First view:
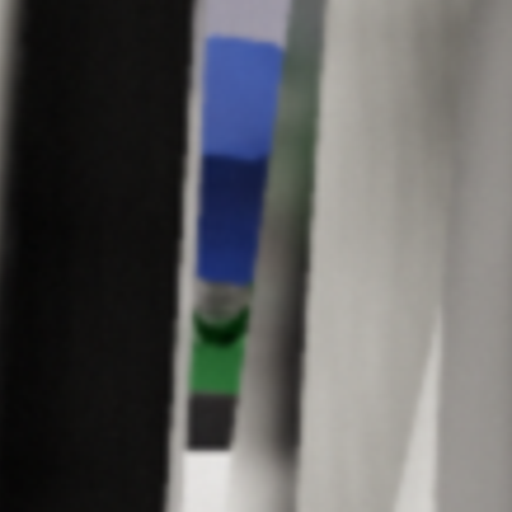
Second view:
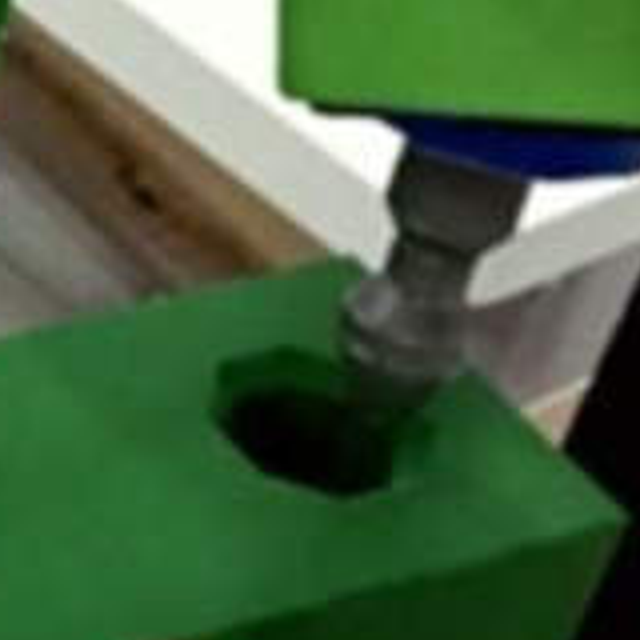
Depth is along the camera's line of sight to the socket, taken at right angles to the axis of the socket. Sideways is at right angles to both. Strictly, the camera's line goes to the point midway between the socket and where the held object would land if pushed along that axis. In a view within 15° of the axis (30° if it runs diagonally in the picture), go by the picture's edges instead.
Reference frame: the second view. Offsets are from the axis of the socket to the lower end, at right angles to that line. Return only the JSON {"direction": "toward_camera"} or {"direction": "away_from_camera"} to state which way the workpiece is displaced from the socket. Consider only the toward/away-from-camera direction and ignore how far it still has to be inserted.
{"direction": "toward_camera"}

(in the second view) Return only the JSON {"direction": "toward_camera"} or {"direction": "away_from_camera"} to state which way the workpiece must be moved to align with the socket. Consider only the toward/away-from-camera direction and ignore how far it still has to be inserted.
{"direction": "away_from_camera"}

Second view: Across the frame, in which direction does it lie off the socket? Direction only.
right

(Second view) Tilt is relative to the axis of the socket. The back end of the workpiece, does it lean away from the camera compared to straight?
Yes

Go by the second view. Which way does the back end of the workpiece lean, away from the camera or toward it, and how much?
Away from the camera, 13 degrees.
